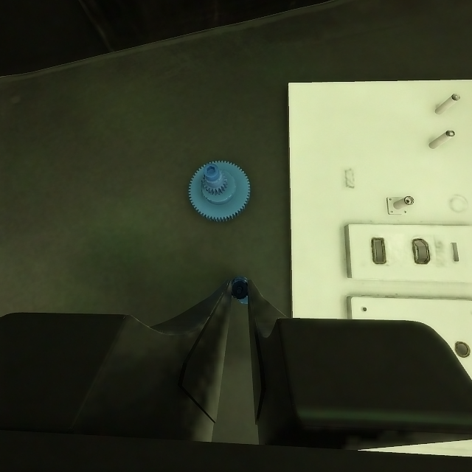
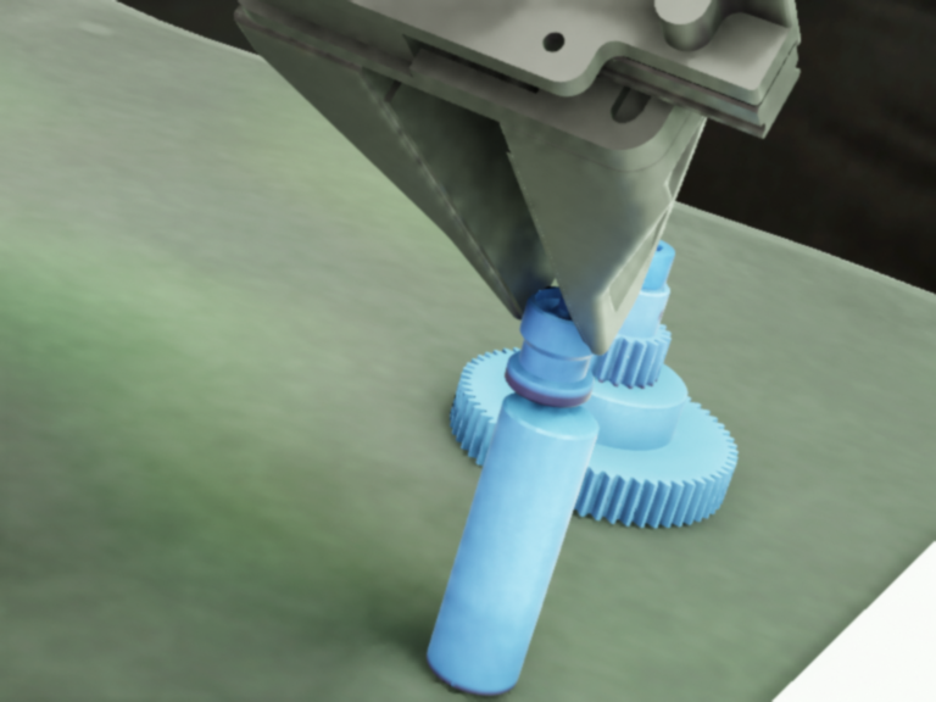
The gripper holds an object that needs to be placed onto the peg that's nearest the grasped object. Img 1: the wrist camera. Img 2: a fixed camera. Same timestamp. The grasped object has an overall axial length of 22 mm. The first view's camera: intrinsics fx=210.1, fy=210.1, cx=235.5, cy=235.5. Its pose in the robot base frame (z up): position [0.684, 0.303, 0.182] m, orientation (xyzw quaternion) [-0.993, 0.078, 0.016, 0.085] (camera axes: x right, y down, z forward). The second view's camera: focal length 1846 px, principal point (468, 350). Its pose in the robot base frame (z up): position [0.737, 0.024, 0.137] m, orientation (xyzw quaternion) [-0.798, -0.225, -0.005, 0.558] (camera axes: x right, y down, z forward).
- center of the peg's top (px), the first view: (245, 292)
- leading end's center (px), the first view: (240, 286)
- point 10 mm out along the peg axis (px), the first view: (245, 294)
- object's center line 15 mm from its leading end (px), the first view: (239, 289)
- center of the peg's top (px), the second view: (551, 412)
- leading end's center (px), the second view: (547, 386)
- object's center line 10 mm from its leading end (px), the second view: (561, 332)
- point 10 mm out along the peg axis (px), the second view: (569, 356)
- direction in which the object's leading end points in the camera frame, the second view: [-0.21, 0.88, 0.43]
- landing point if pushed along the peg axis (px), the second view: (544, 395)
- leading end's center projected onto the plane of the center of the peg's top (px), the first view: (240, 285)
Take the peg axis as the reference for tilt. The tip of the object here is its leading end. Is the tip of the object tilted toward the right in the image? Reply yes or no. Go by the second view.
yes
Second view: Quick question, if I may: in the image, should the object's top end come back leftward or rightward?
It should come back 2° rightward.
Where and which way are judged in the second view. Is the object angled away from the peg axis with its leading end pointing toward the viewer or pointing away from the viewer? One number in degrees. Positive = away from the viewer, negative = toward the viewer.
4
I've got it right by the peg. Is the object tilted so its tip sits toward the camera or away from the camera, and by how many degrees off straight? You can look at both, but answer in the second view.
Tip away from the camera, 4°
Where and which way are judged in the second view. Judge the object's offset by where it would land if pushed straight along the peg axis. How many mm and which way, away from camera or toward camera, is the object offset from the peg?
6 mm away from the camera.
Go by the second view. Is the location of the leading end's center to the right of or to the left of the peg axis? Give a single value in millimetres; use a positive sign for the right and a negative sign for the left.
-2
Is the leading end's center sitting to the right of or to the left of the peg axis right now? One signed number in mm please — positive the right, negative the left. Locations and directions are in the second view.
-2
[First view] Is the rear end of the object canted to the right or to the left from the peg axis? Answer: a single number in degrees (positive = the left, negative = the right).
1
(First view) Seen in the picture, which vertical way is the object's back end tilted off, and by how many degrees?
Down, 4°
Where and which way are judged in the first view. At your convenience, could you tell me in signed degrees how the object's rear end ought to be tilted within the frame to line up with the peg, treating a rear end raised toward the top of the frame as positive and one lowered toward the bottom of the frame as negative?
+4°
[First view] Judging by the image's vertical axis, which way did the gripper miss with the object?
Up
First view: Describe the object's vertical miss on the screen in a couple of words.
Too far up
